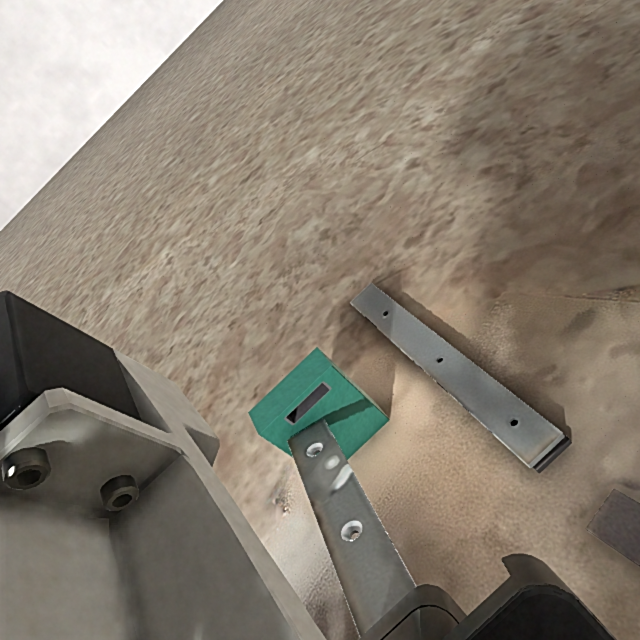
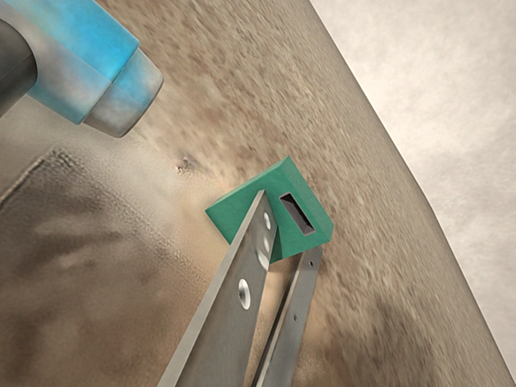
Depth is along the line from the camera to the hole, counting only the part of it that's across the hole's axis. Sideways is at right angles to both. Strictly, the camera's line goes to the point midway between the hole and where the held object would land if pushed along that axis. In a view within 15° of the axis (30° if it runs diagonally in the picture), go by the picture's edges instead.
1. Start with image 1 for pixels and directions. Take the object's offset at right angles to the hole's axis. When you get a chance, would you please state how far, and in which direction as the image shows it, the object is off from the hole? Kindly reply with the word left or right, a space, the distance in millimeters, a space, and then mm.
left 8.7 mm
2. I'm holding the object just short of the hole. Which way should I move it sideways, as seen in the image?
Right.
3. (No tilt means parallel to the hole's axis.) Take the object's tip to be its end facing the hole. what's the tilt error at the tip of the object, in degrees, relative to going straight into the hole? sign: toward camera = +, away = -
-13°
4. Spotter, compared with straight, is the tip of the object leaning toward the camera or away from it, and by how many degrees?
Away from the camera, 13°
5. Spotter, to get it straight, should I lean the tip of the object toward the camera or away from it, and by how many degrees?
Toward the camera, 13°
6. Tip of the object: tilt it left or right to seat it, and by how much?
Left by 3°
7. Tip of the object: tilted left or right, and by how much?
Right by 3°
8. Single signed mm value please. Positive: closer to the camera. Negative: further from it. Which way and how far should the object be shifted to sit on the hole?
15.0
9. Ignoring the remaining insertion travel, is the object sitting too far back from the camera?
Yes.
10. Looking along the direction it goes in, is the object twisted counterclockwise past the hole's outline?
No.
